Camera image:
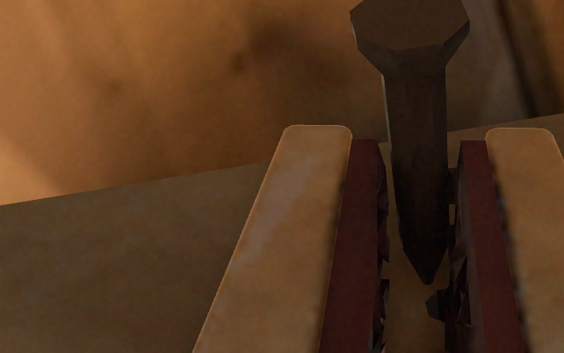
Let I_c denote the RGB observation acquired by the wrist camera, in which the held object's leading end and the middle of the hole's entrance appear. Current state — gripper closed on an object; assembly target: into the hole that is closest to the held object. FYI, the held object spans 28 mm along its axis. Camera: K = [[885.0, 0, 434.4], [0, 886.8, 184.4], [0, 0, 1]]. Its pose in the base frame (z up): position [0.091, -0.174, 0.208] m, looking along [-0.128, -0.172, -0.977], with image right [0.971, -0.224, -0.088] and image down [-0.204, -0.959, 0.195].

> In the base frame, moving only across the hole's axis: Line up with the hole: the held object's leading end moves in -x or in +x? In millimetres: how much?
2.0 mm +x
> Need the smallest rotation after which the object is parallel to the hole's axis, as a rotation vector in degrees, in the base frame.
[-10, 1, 2]
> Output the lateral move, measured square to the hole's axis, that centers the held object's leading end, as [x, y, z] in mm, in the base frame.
[2.0, 0.0, -0.9]
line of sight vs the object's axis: 40.7°
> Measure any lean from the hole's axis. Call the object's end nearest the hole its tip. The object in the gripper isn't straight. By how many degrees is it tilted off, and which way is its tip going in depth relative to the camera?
10.4°, tip away from the camera
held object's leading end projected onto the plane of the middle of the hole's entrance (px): [430, 311]
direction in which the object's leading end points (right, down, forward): [0.04, 0.73, 0.68]
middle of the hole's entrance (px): [452, 304]
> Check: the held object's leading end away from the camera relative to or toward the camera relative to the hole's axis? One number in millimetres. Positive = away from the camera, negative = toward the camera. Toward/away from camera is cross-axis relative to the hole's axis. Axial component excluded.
-0.7
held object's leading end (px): [427, 280]
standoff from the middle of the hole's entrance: 3.6 mm
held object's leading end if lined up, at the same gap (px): [450, 273]
